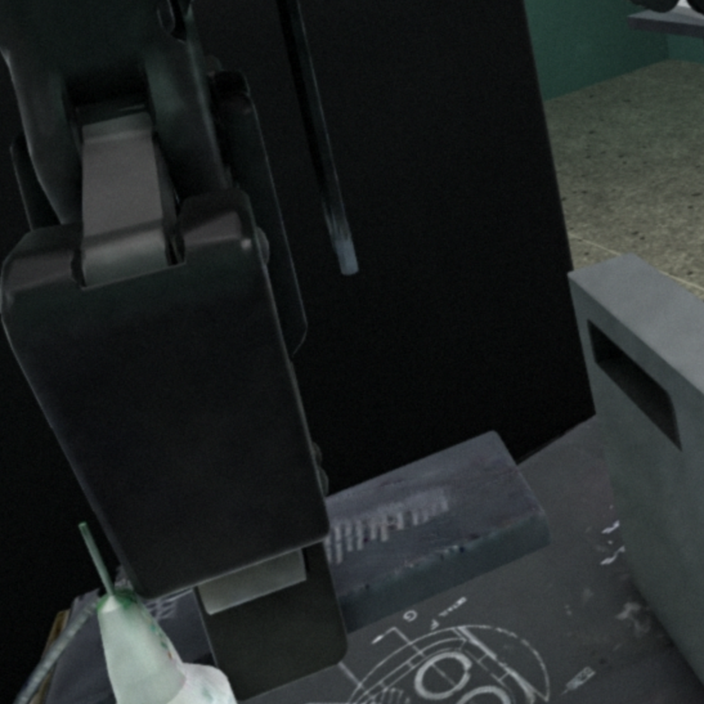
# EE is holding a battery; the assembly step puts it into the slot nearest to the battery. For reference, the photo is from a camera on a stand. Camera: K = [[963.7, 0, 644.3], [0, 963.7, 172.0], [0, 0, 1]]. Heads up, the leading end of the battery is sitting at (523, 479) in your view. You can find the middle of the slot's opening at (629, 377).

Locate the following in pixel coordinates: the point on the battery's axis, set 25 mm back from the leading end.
(414, 524)
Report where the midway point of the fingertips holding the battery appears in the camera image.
(279, 599)
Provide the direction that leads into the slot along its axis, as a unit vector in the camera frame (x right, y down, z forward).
[0.90, -0.27, 0.35]
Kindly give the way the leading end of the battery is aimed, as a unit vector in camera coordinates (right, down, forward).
[0.90, -0.28, 0.35]
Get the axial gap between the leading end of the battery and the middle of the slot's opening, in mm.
26.9 mm
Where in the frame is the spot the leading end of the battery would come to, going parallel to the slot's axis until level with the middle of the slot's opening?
(632, 436)
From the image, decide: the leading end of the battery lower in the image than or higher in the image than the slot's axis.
Lower
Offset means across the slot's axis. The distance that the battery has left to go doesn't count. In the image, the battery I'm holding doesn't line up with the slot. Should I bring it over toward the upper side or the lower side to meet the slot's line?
upper
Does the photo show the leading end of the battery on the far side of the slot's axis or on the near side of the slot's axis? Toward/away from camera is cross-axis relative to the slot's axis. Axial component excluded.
Far side
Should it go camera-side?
Yes.
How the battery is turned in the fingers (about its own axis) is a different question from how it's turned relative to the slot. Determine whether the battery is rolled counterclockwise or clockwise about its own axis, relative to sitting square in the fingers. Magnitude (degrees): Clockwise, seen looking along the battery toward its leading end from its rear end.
Counterclockwise, 5.4°
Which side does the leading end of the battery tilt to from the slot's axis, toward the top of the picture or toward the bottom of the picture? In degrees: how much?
Up, 0.5°
